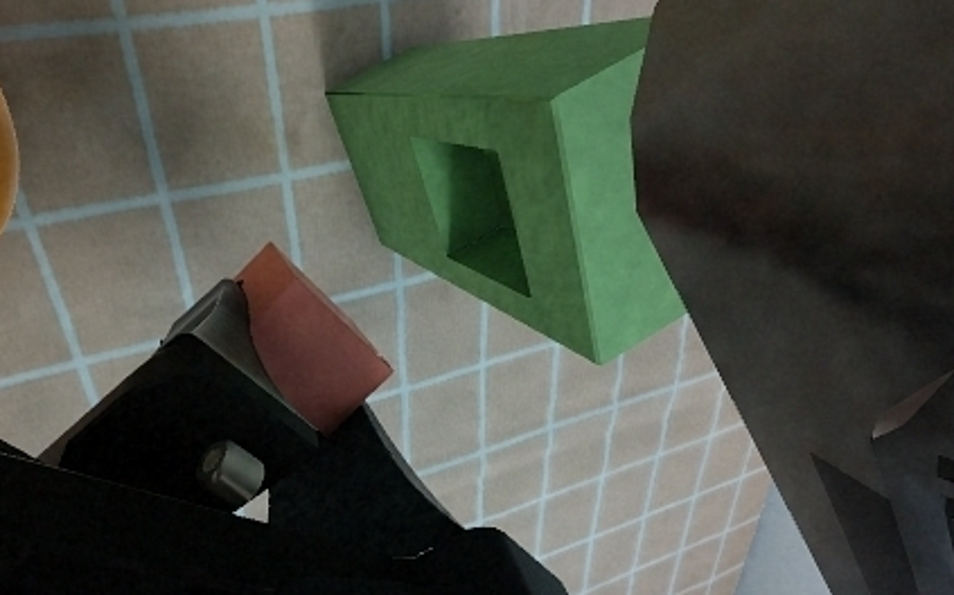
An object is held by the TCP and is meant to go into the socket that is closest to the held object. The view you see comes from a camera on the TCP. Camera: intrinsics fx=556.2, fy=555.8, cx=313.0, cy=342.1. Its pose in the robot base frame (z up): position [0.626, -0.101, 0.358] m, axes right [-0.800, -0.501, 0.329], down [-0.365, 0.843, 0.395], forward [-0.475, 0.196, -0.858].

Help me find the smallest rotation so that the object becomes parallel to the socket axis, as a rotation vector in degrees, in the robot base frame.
[3, -2, -19]

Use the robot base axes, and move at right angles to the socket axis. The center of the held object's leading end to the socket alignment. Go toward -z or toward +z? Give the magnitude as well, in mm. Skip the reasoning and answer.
6.9 mm +z

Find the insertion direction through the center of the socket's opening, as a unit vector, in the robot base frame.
[-0.56, -0.83, 0.00]

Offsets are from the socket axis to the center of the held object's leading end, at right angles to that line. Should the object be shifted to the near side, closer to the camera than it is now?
Yes

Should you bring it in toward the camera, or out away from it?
In toward the camera

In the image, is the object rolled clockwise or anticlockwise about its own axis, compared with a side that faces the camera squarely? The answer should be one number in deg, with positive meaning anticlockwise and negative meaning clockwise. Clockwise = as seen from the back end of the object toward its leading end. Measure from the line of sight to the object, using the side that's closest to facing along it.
-24

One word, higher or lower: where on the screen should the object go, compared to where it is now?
higher

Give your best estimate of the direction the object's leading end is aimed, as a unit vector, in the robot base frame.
[-0.26, -0.96, 0.07]

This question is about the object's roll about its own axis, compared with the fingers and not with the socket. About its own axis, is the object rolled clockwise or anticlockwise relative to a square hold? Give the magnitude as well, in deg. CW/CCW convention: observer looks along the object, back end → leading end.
3° anticlockwise

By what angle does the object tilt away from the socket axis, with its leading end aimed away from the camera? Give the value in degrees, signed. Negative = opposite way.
-12

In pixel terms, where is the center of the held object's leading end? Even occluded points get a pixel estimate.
(329, 301)

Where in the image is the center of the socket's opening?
(467, 213)

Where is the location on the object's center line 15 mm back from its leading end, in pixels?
(286, 344)

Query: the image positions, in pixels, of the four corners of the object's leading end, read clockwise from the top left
(270, 239), (353, 320), (396, 372), (296, 276)

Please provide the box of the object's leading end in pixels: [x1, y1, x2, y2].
[270, 239, 396, 372]

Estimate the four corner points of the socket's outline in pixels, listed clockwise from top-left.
(409, 136), (497, 150), (532, 299), (447, 257)

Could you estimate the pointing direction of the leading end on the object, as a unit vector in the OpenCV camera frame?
[0.71, -0.69, -0.12]

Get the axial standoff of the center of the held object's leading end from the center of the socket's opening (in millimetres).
37.7

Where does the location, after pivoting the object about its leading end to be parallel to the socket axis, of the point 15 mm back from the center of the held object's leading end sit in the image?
(276, 332)

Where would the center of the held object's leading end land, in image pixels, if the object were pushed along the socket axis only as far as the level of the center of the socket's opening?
(458, 229)
